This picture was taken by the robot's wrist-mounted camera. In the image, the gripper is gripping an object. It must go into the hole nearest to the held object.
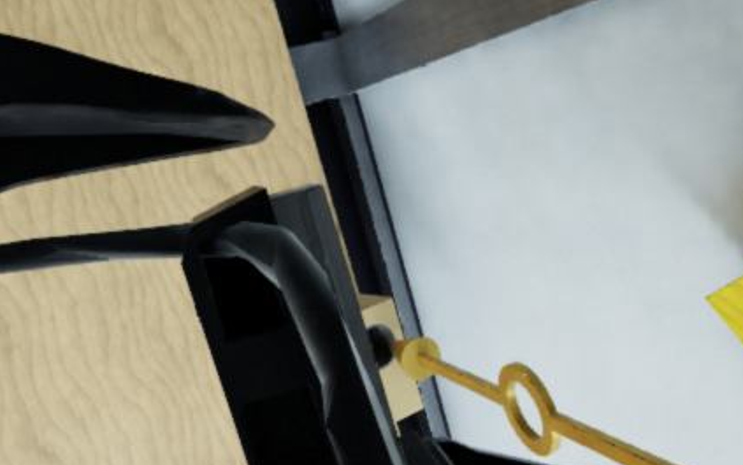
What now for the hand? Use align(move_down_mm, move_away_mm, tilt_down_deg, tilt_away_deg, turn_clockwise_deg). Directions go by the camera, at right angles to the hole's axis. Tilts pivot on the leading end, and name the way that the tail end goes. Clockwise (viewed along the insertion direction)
align(2.6, -4.5, -5, 8, 0)

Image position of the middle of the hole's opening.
[376, 347]

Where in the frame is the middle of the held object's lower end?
[389, 343]

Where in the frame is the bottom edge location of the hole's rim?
[372, 368]

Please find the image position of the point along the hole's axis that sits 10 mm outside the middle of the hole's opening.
[388, 350]

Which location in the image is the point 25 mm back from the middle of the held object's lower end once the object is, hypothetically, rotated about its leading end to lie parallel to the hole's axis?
[420, 350]

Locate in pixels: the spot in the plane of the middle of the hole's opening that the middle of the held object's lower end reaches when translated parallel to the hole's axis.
[387, 343]

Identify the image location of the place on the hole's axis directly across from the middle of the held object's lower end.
[379, 348]
